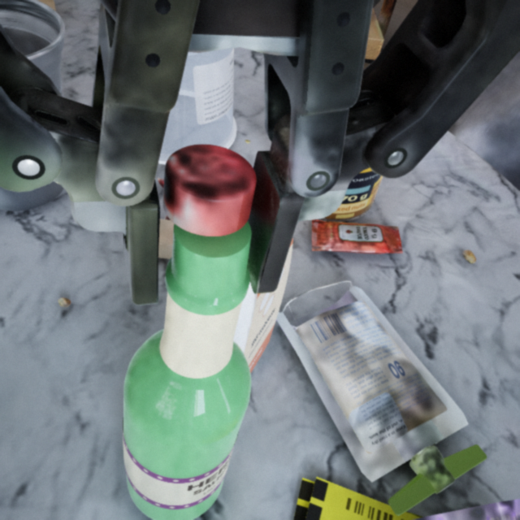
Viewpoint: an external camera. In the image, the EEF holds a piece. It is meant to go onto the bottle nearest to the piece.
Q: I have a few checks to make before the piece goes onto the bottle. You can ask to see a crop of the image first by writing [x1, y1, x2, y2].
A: [110, 120, 290, 300]
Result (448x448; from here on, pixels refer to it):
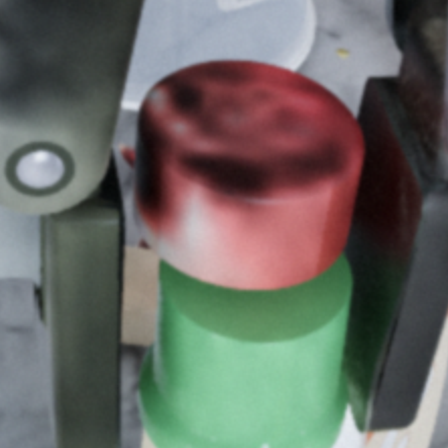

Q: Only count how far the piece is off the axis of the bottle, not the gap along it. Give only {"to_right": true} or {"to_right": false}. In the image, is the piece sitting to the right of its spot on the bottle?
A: {"to_right": false}

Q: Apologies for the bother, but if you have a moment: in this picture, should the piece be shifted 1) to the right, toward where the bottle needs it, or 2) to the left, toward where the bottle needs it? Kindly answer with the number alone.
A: 1

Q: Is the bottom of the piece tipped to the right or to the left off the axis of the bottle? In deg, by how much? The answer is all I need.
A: 4° left

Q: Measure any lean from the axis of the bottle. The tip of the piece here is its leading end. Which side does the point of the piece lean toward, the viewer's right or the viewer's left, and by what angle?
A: The viewer's left, 4°

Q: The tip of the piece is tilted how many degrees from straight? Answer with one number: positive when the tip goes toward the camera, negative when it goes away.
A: +2°

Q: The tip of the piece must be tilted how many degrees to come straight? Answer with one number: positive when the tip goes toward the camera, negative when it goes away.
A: -2°

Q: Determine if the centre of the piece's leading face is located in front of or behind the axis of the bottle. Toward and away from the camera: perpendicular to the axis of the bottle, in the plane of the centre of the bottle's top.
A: Behind

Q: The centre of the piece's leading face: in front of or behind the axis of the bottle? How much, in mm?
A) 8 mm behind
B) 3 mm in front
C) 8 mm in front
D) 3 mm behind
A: A

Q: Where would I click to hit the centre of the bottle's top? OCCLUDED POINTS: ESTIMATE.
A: x=256, y=271

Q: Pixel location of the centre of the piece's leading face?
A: x=241, y=215

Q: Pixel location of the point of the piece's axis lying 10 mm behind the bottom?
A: x=252, y=144

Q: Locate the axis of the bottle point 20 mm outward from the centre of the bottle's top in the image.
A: x=269, y=126

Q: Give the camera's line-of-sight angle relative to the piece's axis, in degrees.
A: 50

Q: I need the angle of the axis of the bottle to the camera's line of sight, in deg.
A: 45

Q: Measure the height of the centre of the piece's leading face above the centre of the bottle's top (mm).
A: 1

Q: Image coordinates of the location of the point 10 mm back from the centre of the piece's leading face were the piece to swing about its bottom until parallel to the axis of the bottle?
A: x=246, y=145

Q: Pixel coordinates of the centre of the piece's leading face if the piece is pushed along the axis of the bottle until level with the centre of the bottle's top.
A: x=241, y=222
